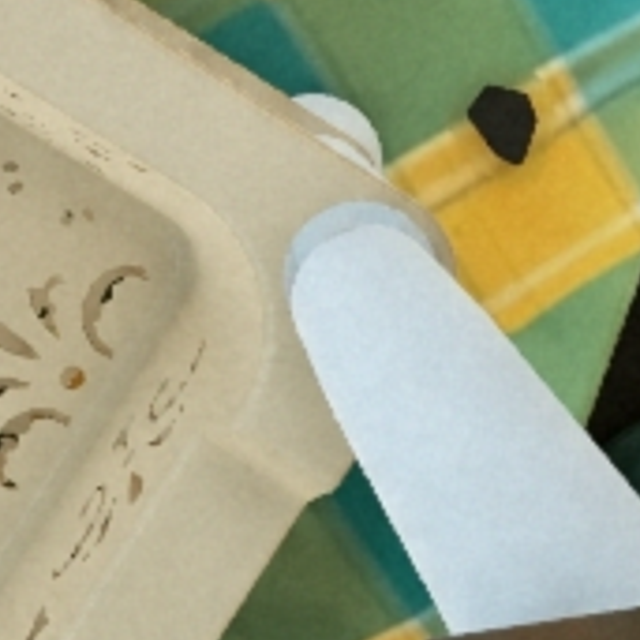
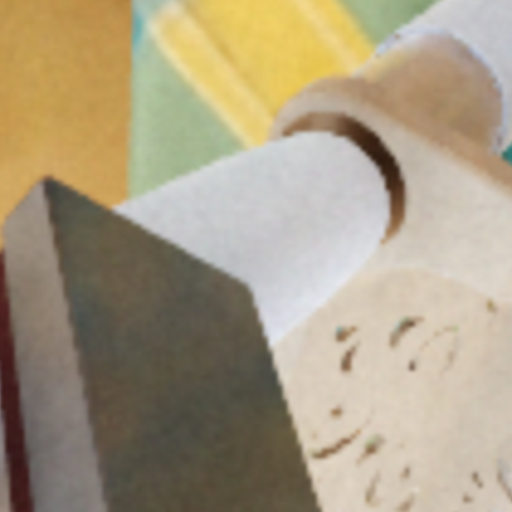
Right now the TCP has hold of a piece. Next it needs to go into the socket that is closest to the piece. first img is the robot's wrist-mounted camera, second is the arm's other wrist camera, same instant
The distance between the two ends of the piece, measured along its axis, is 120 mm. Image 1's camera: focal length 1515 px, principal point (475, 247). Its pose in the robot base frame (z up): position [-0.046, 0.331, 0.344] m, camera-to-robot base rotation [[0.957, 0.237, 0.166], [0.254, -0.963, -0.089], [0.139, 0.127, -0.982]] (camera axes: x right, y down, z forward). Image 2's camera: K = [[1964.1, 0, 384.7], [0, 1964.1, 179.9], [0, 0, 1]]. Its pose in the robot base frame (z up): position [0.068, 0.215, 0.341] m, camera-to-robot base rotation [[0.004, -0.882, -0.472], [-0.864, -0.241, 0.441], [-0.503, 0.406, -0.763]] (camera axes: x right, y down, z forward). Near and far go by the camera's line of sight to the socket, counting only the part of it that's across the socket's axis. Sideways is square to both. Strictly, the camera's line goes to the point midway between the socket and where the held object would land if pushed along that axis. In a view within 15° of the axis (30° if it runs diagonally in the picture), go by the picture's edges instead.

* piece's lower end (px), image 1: (362, 291)
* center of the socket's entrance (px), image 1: (361, 278)
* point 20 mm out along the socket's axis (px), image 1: (374, 310)
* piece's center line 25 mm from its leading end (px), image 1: (442, 411)
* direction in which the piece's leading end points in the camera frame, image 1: [-0.35, -0.40, 0.85]
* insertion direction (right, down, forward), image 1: [-0.14, -0.13, 0.98]
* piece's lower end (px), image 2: (319, 203)
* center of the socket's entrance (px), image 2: (340, 181)
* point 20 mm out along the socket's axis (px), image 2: (233, 265)
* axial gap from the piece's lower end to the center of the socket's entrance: 5.1 mm
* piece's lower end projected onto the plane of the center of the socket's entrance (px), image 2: (345, 183)
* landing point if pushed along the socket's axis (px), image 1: (358, 284)
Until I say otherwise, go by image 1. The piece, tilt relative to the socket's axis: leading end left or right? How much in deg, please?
13° left
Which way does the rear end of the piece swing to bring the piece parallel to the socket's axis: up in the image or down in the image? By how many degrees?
17° up
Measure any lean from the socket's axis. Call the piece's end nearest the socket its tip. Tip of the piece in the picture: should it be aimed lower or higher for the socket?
lower
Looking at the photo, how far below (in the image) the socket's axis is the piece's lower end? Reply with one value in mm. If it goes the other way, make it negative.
+0.6
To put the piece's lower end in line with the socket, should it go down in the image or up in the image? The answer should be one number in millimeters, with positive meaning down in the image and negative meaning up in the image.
-0.6
